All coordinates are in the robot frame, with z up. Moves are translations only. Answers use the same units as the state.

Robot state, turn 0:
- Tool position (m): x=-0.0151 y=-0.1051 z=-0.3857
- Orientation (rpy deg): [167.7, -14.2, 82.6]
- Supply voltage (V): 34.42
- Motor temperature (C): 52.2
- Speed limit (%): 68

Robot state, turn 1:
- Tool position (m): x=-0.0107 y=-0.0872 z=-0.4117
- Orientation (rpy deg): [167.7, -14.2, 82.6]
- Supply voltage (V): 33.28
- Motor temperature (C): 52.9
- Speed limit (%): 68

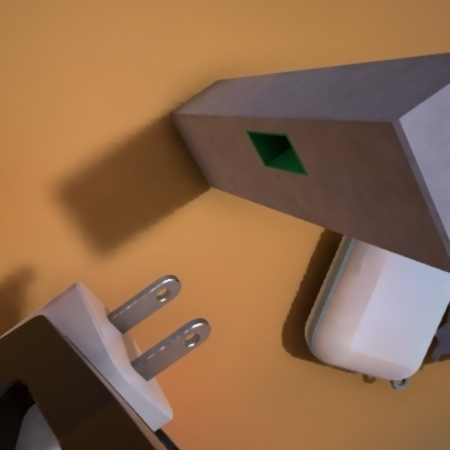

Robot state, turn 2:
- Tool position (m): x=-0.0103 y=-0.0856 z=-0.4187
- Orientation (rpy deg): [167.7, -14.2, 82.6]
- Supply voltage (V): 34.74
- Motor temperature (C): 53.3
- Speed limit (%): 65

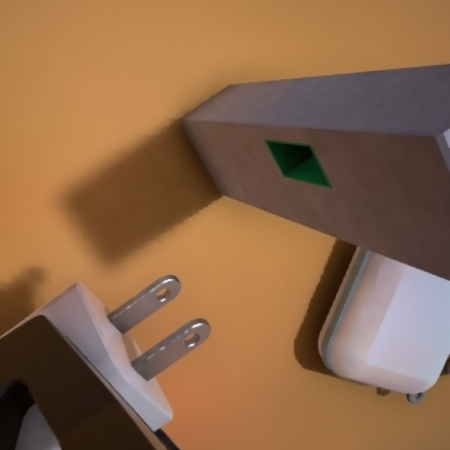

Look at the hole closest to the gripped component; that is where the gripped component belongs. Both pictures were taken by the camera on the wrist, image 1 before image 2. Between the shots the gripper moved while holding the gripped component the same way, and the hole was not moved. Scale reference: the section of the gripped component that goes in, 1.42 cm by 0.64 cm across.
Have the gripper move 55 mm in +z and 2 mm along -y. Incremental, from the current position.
x=0.0000 y=-0.0020 z=0.0550
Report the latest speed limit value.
65%
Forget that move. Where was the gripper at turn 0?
x=-0.0151 y=-0.1051 z=-0.3857
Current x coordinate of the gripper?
-0.0103
